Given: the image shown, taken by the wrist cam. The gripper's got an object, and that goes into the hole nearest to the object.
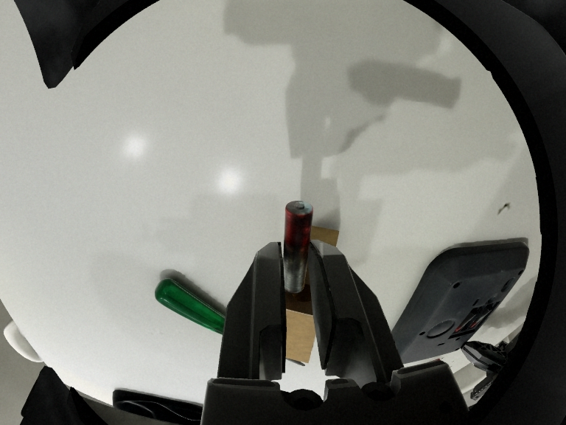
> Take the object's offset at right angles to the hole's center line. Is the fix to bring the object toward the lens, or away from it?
Toward the lens, 2.0 mm.

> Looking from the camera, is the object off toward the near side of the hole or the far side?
Far side

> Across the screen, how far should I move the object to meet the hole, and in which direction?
5.3 mm to the right

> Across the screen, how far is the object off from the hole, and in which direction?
5.3 mm to the left
